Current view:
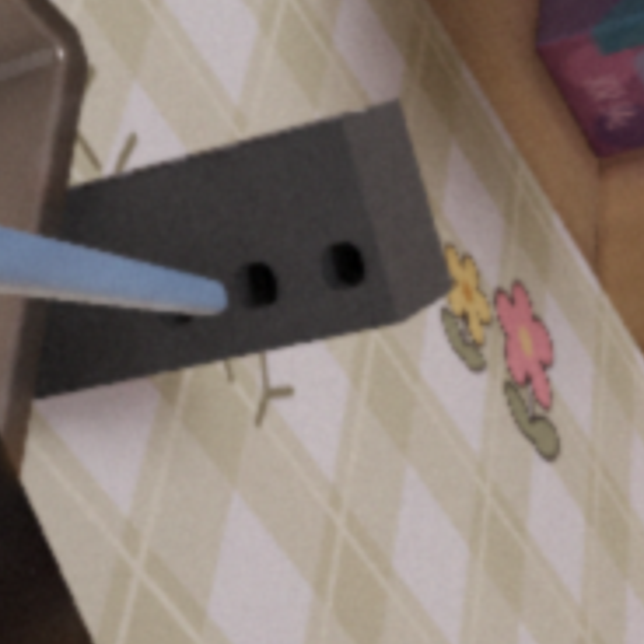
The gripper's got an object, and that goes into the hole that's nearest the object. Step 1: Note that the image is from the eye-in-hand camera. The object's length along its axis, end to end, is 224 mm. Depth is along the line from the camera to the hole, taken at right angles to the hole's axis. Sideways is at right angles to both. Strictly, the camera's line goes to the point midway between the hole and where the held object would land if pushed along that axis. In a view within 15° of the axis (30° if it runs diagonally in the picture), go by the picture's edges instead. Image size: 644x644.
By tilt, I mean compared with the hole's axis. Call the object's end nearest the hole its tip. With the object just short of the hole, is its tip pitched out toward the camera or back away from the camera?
Back away from the camera

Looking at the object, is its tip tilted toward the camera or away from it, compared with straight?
away

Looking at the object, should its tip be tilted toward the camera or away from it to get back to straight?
toward

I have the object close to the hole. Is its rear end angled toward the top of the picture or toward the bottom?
Top

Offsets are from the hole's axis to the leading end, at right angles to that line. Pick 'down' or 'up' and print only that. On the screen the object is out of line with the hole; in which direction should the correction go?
down

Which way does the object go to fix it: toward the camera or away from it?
Away from the camera, 4 mm.

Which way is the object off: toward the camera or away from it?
Toward the camera, 4 mm.
